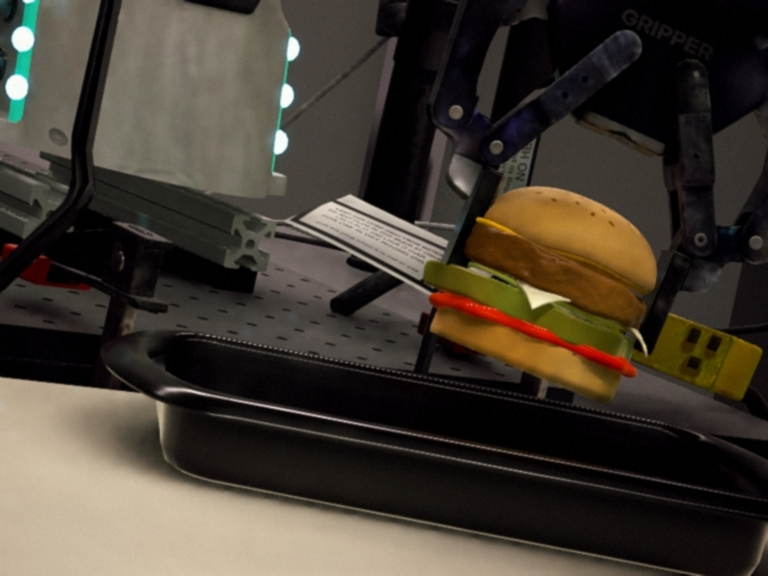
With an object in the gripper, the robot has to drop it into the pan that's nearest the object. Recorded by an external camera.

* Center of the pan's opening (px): (463, 412)
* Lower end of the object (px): (518, 368)
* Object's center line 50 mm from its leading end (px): (573, 237)
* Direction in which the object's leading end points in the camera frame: [-0.39, 0.92, -0.01]
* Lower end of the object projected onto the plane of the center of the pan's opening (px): (505, 425)
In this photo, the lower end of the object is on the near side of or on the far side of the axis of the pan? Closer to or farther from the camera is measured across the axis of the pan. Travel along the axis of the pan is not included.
Near side
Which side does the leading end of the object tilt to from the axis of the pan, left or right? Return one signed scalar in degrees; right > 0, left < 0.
-10.1
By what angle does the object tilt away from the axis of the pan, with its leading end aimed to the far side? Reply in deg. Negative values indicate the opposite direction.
-6.8
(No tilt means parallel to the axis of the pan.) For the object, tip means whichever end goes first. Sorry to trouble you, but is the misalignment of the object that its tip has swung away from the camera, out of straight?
No
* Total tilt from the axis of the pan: 12.1°
